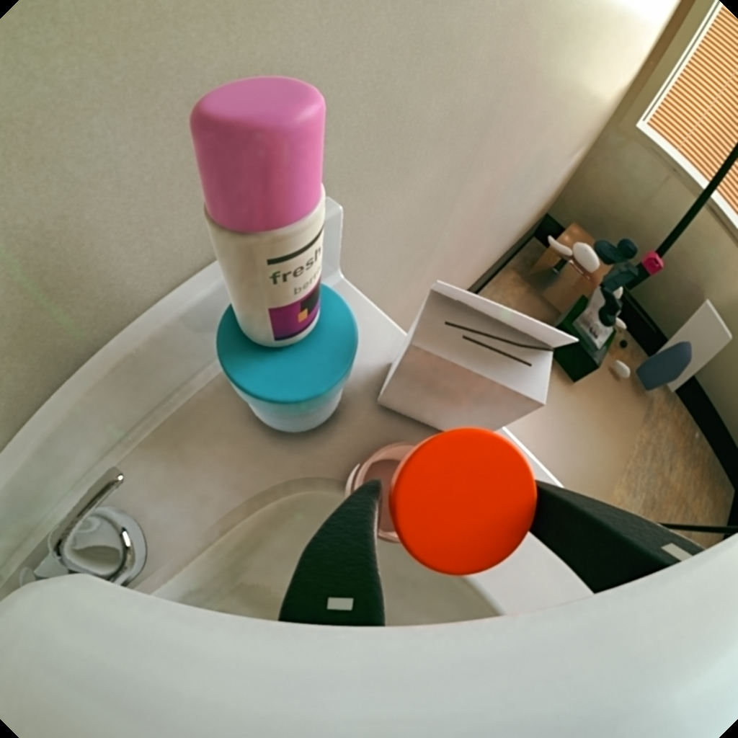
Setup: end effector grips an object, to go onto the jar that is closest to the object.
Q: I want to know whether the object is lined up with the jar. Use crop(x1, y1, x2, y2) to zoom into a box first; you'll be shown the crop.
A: crop(250, 300, 540, 590)
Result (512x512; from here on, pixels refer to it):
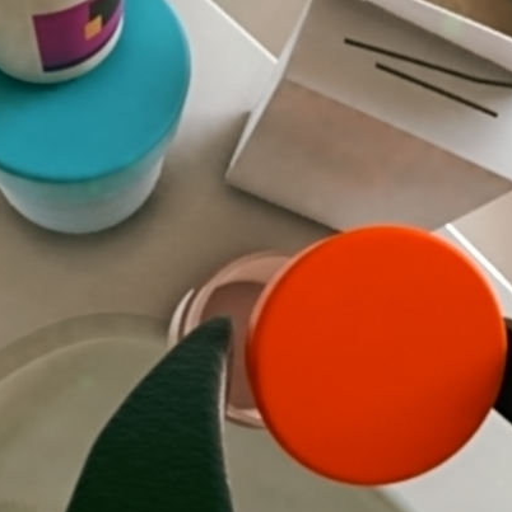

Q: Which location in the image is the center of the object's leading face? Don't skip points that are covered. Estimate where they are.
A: [365, 350]

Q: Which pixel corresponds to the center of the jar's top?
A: [280, 338]

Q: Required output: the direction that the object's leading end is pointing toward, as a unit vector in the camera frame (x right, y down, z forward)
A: [-0.01, 0.26, 0.97]

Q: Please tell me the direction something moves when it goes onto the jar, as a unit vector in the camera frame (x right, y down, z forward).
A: [-0.15, 0.38, 0.91]

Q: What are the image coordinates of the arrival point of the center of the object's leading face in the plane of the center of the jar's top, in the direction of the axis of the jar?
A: [318, 355]

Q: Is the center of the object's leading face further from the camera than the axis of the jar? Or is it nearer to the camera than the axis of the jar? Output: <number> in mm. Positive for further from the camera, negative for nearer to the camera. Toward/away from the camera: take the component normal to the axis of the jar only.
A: 10.0

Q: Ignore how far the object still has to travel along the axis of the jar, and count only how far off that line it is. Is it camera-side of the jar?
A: No.

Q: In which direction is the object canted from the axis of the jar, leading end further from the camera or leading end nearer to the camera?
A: Further

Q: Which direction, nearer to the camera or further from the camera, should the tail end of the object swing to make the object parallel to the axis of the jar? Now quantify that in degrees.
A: Further, 9°

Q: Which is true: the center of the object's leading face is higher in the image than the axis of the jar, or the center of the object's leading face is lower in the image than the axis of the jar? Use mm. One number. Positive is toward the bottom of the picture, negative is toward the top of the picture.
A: 6.5

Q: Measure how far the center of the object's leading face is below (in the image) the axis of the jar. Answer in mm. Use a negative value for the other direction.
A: 6.5

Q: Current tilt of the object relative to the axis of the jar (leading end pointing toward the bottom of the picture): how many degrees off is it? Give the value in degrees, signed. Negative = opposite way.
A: -7

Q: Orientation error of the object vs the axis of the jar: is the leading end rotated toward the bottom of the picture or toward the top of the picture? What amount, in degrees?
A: Up, 7°

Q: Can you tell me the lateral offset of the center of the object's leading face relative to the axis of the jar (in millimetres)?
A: 11.9 mm
